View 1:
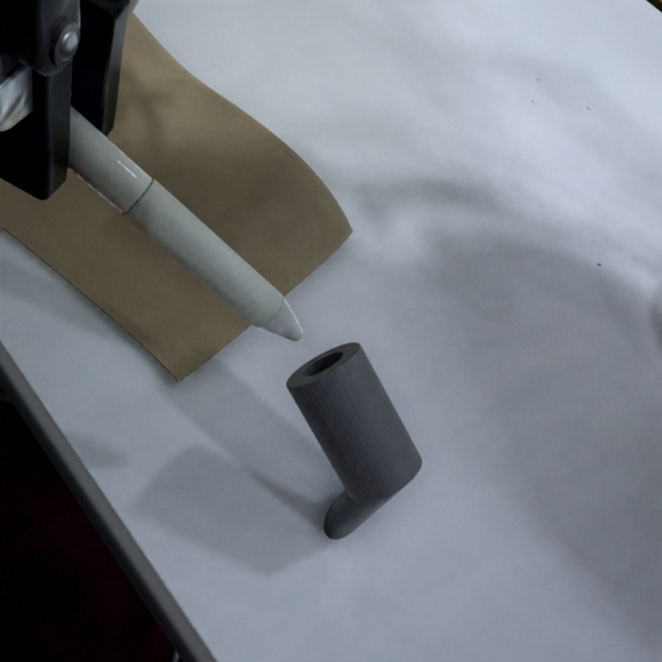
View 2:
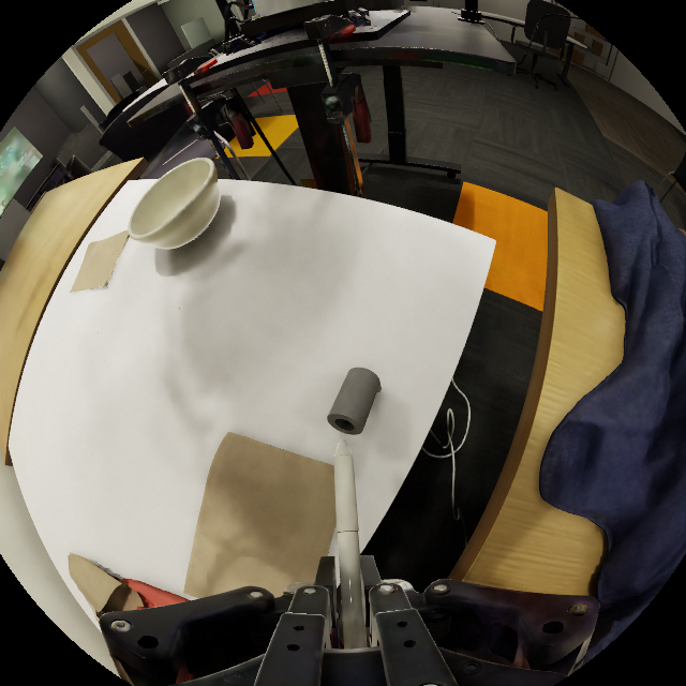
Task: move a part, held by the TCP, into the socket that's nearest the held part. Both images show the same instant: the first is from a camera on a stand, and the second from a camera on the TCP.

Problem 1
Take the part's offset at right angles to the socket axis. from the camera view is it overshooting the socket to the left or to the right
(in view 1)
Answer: to the left
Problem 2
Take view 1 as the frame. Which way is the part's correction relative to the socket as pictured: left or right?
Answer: Right
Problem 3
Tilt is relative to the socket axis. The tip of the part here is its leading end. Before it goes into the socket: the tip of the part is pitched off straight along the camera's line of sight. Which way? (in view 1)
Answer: Away from the lens
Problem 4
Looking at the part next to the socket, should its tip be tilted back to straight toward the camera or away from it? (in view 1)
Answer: Its tip should be tilted back toward the camera.
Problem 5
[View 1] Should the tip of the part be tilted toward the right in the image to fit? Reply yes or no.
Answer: no
